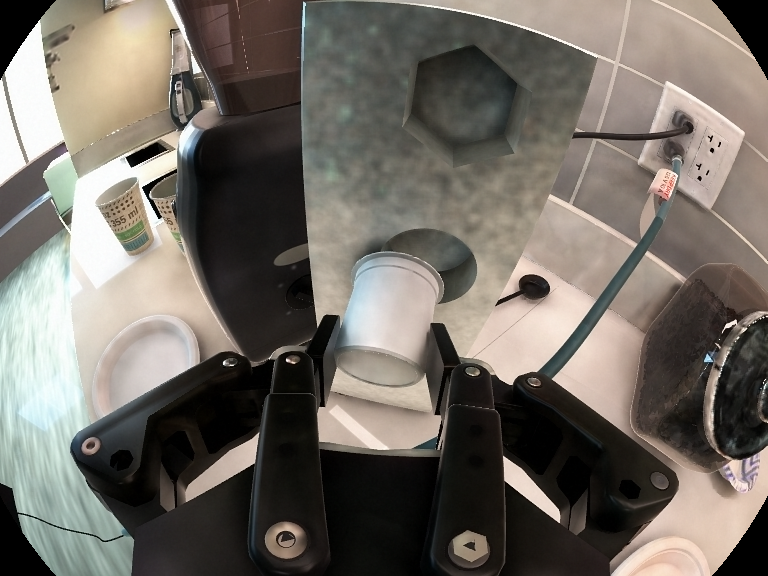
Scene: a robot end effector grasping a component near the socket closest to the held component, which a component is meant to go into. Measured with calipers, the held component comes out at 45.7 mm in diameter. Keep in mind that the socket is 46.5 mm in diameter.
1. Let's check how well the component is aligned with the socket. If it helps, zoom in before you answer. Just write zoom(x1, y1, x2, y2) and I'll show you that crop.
zoom(260, 150, 550, 440)
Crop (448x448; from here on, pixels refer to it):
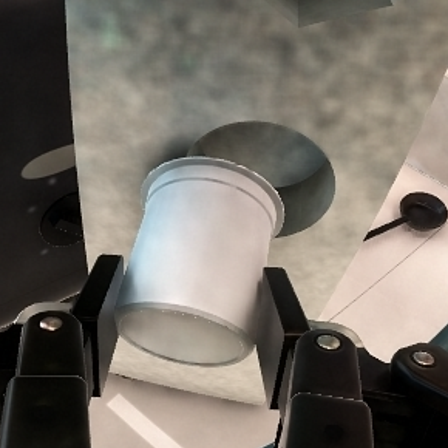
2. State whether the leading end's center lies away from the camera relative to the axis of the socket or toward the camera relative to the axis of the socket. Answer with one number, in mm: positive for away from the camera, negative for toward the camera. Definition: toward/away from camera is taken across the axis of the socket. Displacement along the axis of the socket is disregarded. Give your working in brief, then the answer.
Leading end at x=211, y=207, socket at x=257, y=186
Gap along the axis ≈ 1.7 mm
Pushed straight in, it lands at x=212, y=203
Its miss has a component of 25.7 px away from the camera
Scale that way ≈ 2.36 px/mm
Offset = 25.7 / 2.36 = 10.9 mm
=> 10.9
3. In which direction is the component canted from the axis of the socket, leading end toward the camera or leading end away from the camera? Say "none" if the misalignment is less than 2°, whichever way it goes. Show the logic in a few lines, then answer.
Leading end at x=211, y=207
30 mm back along its center line: x=192, y=289
If it were straight, that would be at x=193, y=283
The difference has a component of 6.3 px away from the camera
At about 2.07 px/mm, that's 6.3 / 2.07 = 3.0 mm
Its tail end leans asin(3.0 / 30) = 6° that way, so its leading end points toward the camera
=> Toward
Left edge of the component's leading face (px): x=141, y=193
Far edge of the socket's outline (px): x=245, y=236
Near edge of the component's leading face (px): x=219, y=155
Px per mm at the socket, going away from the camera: 2.5
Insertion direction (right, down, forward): [0.20, -0.70, 0.69]
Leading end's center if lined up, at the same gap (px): x=257, y=189
